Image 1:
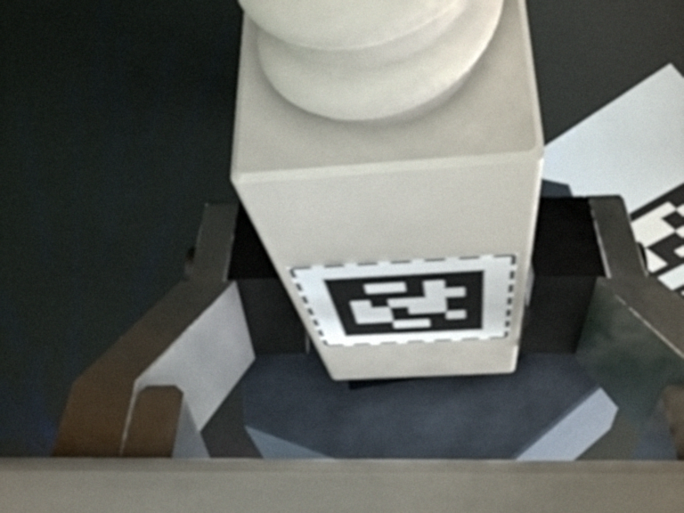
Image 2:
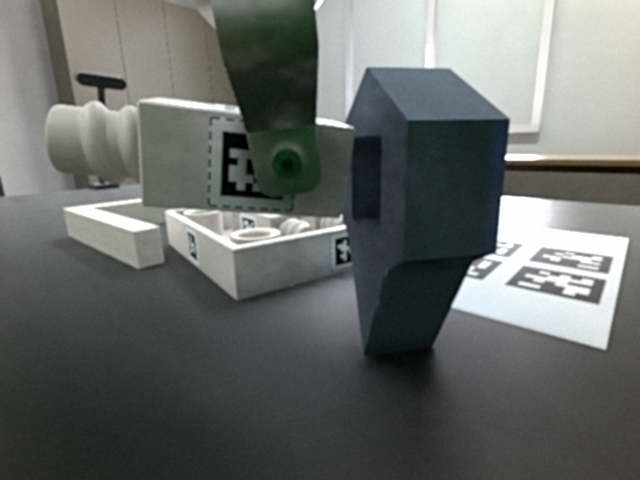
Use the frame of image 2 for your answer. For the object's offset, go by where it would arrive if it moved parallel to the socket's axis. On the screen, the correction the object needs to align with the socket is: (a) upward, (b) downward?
(b) downward

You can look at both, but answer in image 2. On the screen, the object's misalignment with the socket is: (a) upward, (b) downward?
(a) upward

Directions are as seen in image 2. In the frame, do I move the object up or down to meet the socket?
down

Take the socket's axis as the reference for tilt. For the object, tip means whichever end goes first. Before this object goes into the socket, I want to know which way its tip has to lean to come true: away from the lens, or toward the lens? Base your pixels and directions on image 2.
Toward the lens

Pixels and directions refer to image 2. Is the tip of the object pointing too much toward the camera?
No

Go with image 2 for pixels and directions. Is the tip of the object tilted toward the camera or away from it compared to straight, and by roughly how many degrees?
Away from the camera, 2°

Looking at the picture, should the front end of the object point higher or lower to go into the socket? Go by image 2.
higher

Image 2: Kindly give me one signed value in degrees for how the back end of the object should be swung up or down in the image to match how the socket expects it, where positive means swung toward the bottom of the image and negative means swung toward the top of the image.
+7°

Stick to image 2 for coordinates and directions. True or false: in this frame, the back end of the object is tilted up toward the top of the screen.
True

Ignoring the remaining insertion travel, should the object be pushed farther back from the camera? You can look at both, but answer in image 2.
Yes.

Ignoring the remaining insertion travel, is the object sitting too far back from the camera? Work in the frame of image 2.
No.
